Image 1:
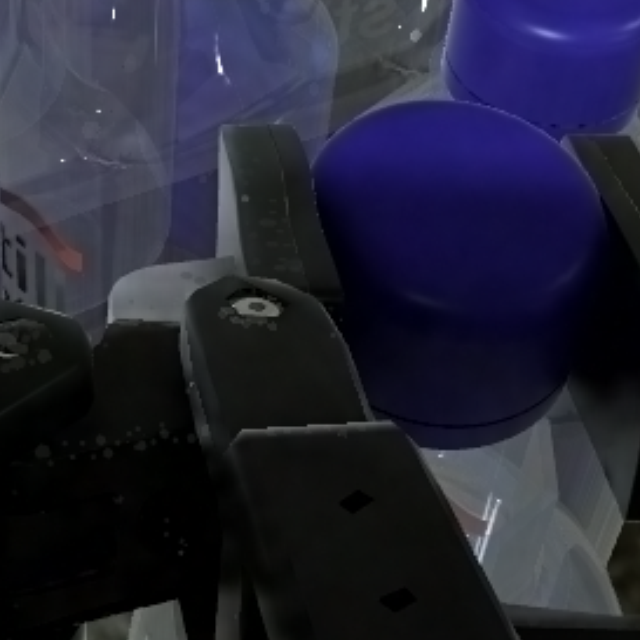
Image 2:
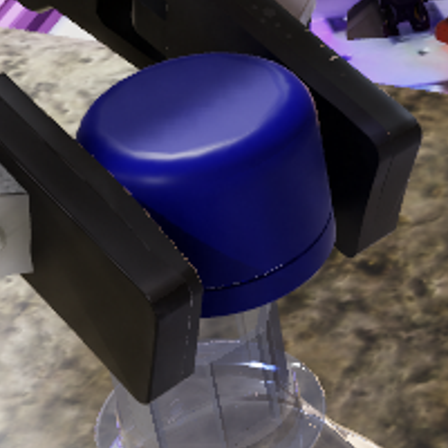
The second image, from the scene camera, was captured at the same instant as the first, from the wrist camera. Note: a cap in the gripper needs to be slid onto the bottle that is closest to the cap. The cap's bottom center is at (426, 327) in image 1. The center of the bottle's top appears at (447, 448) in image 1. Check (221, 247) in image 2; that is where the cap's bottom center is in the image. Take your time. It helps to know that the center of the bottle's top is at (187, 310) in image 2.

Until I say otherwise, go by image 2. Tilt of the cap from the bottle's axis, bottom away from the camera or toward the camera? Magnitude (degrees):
Toward, 1°
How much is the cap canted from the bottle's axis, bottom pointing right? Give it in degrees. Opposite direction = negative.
+1
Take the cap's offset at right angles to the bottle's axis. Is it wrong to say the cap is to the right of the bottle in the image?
No
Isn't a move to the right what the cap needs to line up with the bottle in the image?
No
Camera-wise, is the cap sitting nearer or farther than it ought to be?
nearer
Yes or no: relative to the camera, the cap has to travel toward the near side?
No
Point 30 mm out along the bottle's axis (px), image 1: (496, 254)
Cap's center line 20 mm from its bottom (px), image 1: (459, 196)
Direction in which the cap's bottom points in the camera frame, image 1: [-0.06, 0.74, 0.67]
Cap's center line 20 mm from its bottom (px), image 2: (190, 108)
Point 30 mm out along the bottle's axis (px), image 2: (143, 112)
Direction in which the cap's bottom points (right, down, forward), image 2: [0.15, 0.71, 0.68]
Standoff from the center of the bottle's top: 11.4 mm
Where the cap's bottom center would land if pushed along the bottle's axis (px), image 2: (235, 318)
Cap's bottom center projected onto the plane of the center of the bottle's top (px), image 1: (411, 396)
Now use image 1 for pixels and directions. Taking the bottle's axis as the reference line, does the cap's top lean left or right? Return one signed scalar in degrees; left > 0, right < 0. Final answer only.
-1
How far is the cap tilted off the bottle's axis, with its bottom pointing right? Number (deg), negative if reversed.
-1
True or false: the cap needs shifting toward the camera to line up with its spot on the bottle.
True
